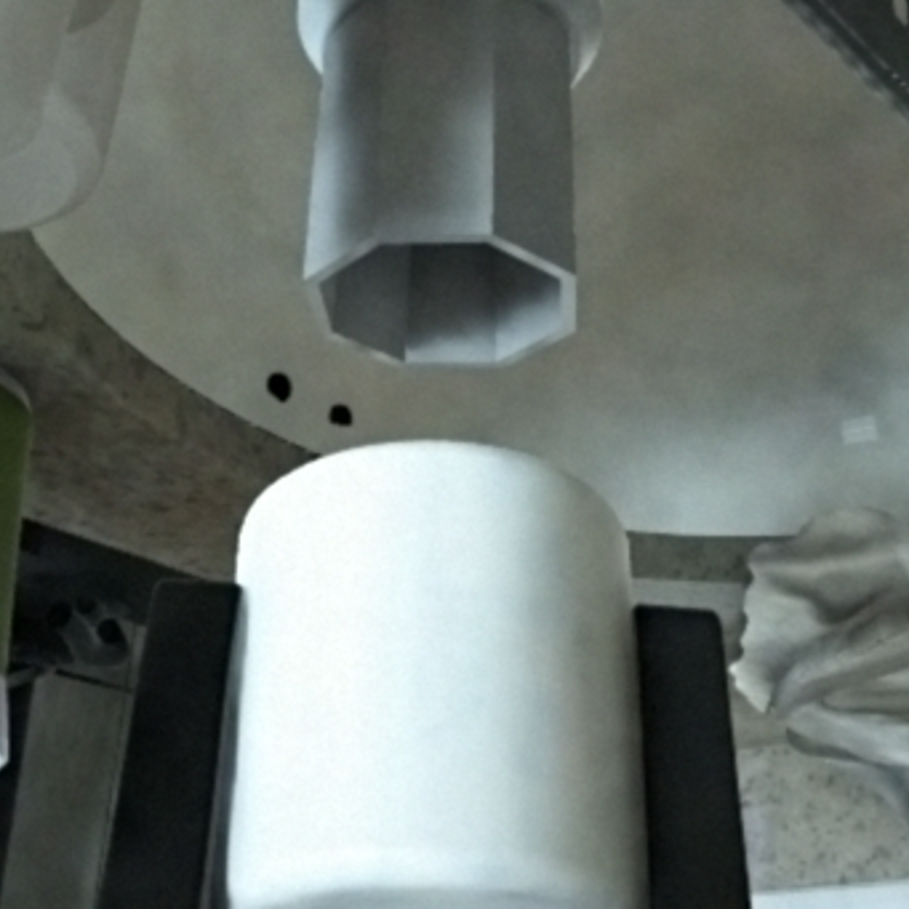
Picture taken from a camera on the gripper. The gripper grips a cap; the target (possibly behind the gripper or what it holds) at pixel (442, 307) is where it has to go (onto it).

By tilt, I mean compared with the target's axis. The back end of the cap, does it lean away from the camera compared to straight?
No
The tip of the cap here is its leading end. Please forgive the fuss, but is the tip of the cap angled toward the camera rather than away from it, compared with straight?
No
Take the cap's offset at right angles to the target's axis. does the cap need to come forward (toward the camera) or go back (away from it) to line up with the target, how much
back, 3 mm
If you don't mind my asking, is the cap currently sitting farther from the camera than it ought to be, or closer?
closer
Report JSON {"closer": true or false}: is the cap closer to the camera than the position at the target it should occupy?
{"closer": true}
